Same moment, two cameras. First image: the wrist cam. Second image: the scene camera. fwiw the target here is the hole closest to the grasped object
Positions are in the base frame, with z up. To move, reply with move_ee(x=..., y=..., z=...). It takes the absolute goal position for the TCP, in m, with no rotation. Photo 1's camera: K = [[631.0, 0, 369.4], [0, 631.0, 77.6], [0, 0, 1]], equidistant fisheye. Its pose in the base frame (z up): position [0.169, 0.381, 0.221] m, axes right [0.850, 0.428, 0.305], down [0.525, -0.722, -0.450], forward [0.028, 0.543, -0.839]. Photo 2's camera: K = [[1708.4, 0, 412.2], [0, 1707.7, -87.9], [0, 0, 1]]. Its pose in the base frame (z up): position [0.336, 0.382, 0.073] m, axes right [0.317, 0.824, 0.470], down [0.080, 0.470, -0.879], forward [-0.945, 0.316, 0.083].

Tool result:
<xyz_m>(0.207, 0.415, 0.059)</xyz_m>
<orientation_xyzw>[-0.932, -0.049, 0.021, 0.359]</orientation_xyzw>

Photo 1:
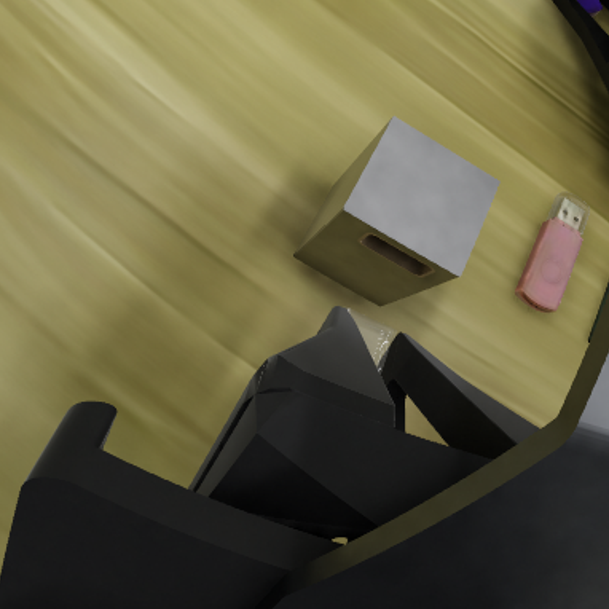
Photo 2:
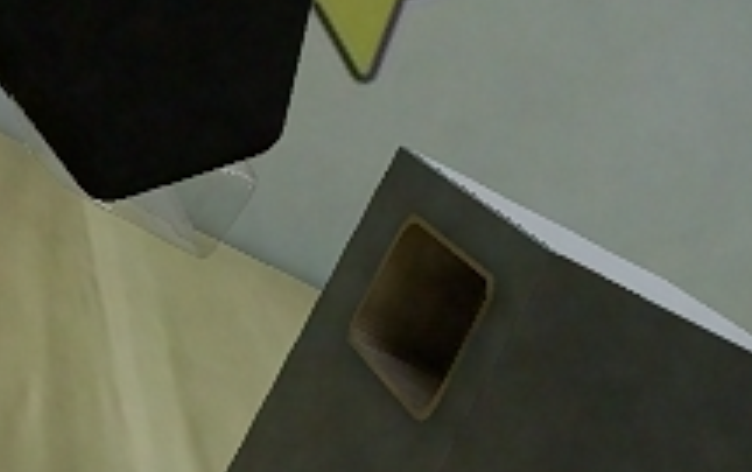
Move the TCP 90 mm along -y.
move_ee(x=0.207, y=0.325, z=0.059)
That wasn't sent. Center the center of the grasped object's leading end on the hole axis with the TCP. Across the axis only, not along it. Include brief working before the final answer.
Now at (0.207, 0.415, 0.059)
Move by (0.000, 0.000, -0.002)
x: 0.207 + 0.000 = 0.207
y: 0.415 + 0.000 = 0.415
z: 0.059 - 0.002 = 0.057
=> move_ee(x=0.207, y=0.415, z=0.057)
